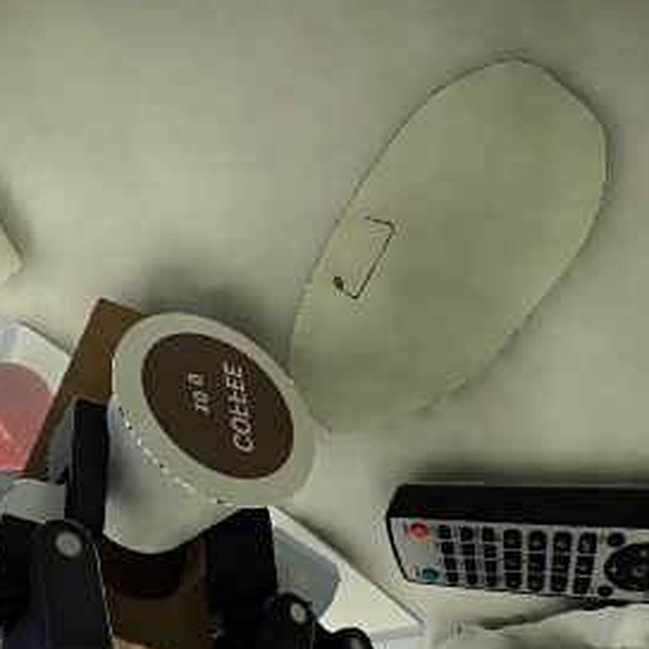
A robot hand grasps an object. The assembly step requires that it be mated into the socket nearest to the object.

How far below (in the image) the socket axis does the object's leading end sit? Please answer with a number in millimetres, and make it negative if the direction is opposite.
-8

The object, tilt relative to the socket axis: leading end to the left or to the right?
Left

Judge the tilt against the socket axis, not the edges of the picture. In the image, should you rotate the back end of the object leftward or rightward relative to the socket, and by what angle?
Leftward, 10°

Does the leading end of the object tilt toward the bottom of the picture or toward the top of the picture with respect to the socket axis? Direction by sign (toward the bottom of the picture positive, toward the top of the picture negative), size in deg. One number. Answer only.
6
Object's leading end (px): (139, 492)
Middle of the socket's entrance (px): (146, 527)
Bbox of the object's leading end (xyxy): [77, 435, 197, 553]
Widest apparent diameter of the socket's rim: 146 px
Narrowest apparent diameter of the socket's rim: 134 px
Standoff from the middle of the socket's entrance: 8 mm
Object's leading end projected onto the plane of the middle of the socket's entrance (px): (133, 501)
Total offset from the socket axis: 8 mm
